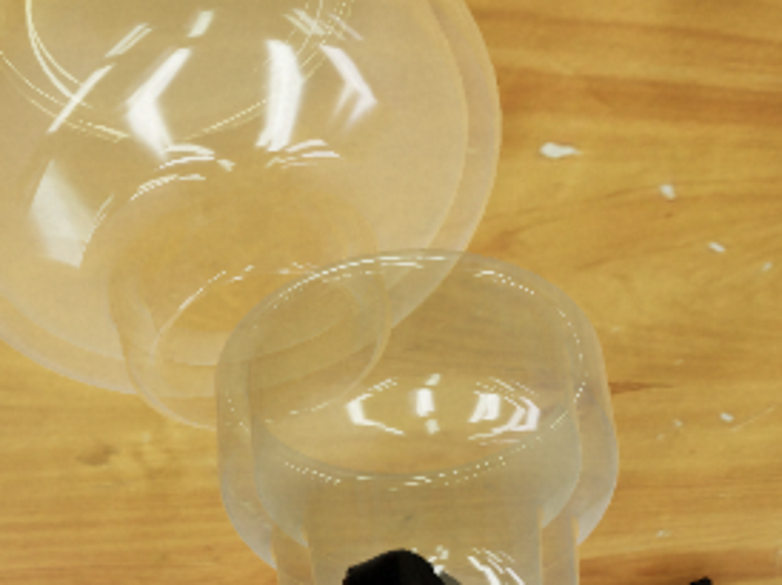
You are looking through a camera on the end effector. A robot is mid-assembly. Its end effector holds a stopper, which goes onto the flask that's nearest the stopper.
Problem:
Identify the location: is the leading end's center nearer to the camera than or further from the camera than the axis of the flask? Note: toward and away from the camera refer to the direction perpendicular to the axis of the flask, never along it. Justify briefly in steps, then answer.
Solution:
Leading end at (407, 373), flask at (264, 353)
Gap along the axis ≈ 15.4 mm
Pushed straight on, it lands at (370, 264)
Its miss has a component of 54.6 px nearer to the camera
Scale that way ≈ 5.94 px/mm
Offset = 54.6 / 5.94 = 9.2 mm
Answer: Nearer
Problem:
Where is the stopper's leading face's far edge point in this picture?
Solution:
(434, 483)
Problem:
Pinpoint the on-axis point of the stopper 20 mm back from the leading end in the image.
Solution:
(424, 548)
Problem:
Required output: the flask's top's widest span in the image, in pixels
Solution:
262 px
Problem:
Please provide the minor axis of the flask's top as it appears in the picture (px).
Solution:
168 px
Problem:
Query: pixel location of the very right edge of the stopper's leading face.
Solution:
(600, 346)
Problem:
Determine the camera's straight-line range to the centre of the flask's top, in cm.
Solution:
17.9 cm
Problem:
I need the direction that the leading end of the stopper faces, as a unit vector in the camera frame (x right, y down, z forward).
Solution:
[-0.01, -0.66, 0.75]
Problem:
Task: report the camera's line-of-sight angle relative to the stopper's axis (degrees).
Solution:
52°
